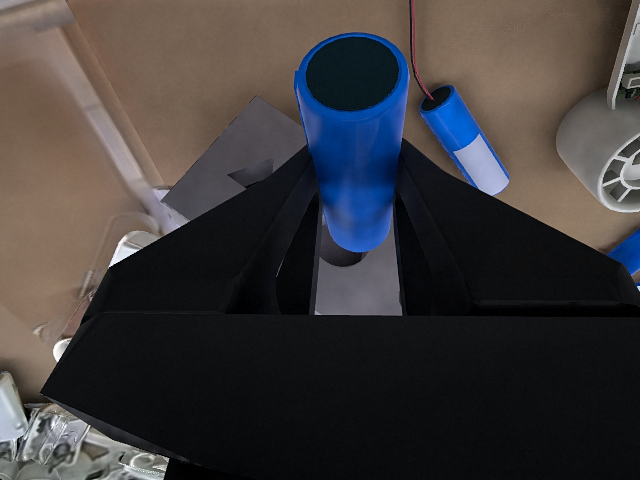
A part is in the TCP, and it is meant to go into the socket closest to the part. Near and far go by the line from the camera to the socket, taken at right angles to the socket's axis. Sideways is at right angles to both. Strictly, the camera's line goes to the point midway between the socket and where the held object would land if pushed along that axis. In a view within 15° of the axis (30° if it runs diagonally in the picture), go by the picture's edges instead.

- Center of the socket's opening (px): (341, 237)
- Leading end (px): (358, 224)
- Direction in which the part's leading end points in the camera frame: [0.11, 0.36, 0.93]
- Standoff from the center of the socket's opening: 33.1 mm
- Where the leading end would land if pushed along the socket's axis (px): (343, 248)
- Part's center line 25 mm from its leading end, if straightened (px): (374, 199)
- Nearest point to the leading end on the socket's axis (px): (355, 212)
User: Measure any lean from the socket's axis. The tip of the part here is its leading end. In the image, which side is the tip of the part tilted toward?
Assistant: Right
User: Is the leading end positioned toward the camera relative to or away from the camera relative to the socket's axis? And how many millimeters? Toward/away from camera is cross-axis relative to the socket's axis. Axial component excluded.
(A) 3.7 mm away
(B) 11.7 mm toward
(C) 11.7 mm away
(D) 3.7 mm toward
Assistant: D
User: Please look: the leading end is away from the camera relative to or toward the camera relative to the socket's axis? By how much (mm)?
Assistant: 3.7 mm toward
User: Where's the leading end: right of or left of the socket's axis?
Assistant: Right
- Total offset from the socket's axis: 4.9 mm
